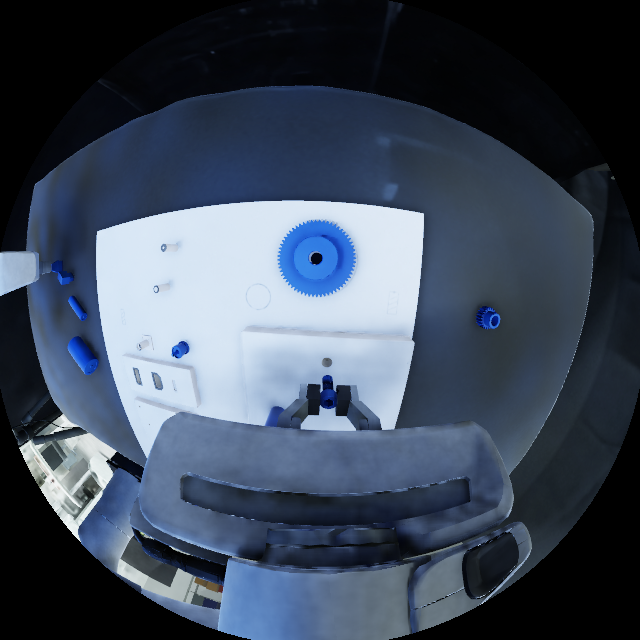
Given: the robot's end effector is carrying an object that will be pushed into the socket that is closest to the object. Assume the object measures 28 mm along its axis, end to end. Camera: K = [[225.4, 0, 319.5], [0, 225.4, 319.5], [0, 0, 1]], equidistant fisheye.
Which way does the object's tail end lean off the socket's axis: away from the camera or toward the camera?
away

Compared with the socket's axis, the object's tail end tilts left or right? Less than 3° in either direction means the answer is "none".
none

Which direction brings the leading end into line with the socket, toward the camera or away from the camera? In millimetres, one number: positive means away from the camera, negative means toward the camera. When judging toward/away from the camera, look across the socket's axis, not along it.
-7.2
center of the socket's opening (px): [326, 362]
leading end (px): [327, 378]
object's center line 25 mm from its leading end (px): [327, 400]
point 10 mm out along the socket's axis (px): [326, 367]
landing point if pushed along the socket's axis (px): [327, 370]
